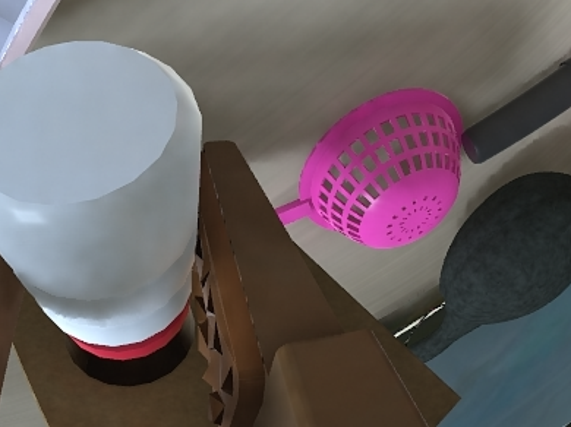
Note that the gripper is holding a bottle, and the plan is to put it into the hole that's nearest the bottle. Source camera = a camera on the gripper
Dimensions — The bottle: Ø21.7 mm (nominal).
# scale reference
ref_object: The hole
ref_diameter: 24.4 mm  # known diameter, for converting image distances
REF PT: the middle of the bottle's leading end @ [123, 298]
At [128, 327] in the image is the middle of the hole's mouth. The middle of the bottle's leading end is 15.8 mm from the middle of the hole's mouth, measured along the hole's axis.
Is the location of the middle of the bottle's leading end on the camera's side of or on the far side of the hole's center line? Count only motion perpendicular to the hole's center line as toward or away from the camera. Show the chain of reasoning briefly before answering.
Leading end at [123, 298], hole at [128, 327]
Gap along the axis ≈ 15.8 mm
Pushed straight in, it lands at [132, 341]
Its miss has a component of 14.0 px towards the camera
Scale that way ≈ 4.58 px/mm
Offset = 14.0 / 4.58 = 3.1 mm
=> camera's side
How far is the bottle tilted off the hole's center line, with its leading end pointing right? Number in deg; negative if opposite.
+2
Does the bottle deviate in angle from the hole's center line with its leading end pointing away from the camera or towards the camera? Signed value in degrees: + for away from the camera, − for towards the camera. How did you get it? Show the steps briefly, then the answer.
Leading end at [123, 298]
30 mm back along its center line: [92, 201]
If it were straight, that would be at [95, 158]
The difference has a component of 37.6 px towards the camera
At about 6.24 px/mm, that's 37.6 / 6.24 = 6.0 mm
Its tail end leans asin(6.0 / 30) = 12° that way, so its leading end points away from the camera
=> +12
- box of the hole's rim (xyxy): [64, 275, 194, 386]
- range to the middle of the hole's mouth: 9.1 cm
